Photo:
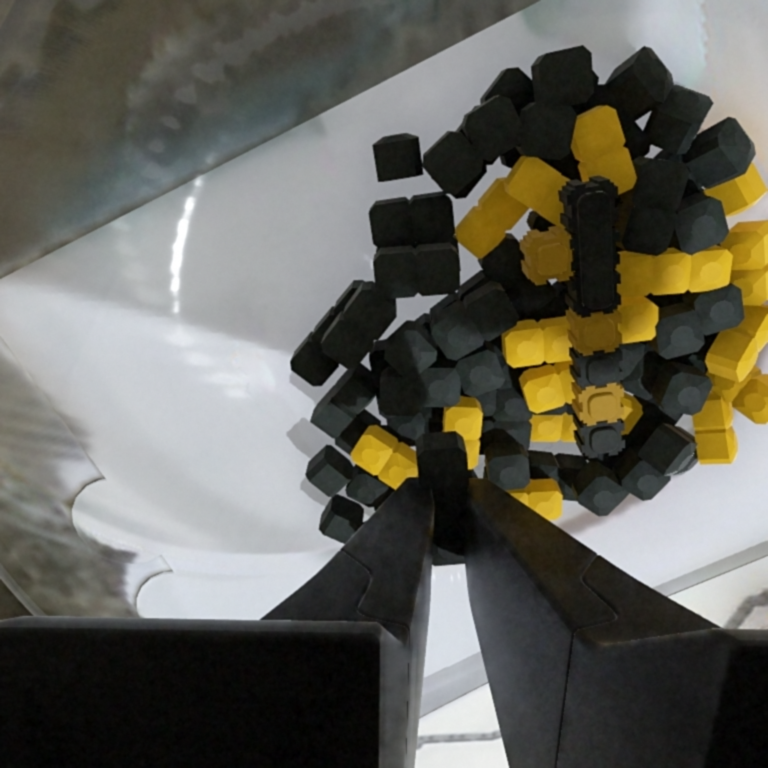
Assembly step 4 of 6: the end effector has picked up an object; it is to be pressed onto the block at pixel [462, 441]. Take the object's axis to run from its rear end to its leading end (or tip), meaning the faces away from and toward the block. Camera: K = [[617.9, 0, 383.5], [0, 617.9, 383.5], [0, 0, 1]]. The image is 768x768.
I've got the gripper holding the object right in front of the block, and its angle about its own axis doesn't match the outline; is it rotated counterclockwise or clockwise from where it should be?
It's rotated 8° counterclockwise from where it should be.
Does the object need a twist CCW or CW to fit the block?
It needs an 8° twist CW.
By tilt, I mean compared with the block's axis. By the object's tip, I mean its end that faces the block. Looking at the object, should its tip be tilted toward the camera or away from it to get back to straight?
toward
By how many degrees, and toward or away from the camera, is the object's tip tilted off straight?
3 degrees, away from the camera.
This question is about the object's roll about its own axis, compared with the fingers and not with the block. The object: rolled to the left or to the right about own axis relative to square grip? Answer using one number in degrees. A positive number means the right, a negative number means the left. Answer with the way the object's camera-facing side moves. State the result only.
-7
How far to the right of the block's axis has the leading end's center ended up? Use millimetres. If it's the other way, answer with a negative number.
-5.0
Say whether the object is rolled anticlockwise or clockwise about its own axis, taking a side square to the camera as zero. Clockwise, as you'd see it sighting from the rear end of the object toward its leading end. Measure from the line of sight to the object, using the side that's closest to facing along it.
clockwise
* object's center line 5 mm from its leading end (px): x=445, y=504
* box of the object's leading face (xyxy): [414, 430, 470, 545]
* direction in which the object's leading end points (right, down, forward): [0.02, -0.35, 0.94]
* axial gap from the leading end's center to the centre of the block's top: 16.9 mm
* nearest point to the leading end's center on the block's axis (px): x=470, y=486
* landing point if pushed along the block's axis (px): x=438, y=444
